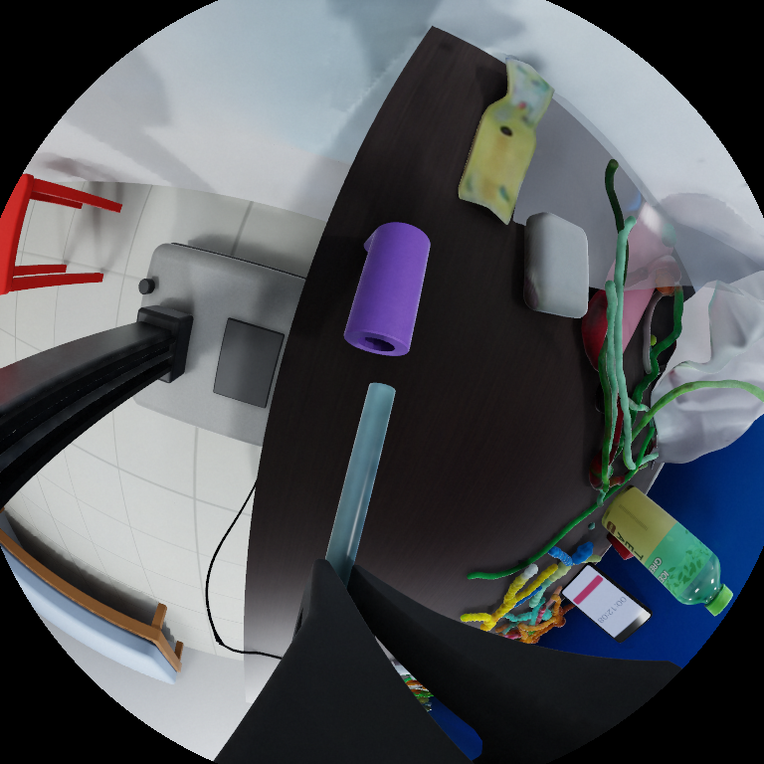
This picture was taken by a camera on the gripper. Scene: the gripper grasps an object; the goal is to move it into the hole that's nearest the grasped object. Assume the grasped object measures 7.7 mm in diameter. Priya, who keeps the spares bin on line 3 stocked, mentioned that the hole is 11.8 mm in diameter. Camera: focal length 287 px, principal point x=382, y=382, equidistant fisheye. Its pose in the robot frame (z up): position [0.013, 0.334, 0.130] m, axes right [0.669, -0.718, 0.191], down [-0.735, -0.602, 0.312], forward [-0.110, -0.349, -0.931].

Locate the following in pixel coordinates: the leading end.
x=382, y=388
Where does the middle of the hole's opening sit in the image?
x=376, y=344
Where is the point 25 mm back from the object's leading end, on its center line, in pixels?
x=360, y=474
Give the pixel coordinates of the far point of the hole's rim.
x=375, y=350
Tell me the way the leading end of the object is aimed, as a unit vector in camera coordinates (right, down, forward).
[0.23, -0.92, 0.33]
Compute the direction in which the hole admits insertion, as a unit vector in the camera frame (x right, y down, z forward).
[0.22, -0.96, 0.17]
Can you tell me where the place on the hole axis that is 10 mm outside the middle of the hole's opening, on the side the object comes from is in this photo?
x=368, y=376
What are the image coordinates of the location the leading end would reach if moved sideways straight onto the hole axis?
x=366, y=385
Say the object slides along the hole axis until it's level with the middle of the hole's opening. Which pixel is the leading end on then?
x=391, y=346
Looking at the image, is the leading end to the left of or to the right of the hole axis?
right
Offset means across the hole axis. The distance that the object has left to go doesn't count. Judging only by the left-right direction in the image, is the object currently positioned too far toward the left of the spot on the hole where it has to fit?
No
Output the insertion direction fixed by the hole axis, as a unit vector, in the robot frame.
[0.83, 0.36, -0.42]
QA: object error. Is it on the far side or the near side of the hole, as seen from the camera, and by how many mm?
Near side, 2.0 mm
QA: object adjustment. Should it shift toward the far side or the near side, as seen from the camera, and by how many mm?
Far side, 2.0 mm
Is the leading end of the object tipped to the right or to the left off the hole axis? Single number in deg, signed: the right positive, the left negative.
+1
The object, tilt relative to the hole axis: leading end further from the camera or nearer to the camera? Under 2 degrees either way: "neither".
further
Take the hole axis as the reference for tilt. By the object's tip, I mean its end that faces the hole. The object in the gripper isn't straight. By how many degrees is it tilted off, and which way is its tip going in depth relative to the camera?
9°, tip away from the camera
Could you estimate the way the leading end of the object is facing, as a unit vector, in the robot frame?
[0.79, 0.27, -0.55]
